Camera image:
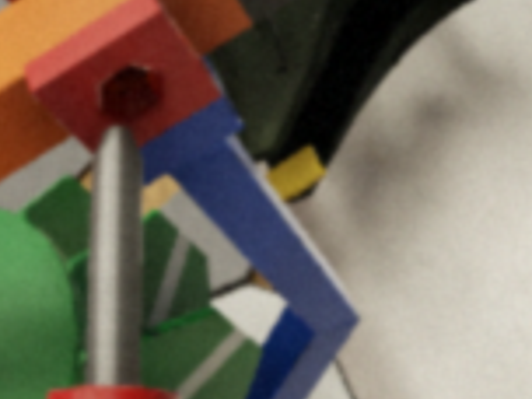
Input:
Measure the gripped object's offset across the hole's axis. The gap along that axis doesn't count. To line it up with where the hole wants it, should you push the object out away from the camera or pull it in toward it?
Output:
Pull in
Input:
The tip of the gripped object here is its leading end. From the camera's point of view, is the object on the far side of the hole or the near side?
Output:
The far side
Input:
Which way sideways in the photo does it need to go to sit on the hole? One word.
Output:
right
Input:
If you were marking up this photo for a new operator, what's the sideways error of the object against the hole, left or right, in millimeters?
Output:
Left, 3.0 mm
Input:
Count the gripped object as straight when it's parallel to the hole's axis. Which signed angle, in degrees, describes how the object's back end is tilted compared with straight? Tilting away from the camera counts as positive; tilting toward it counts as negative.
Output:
+13°
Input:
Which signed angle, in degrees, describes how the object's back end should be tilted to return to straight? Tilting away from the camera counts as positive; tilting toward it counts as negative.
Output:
-13°
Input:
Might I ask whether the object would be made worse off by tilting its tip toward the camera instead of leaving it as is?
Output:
Yes
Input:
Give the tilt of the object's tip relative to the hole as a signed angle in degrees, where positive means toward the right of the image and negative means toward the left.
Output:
+21°
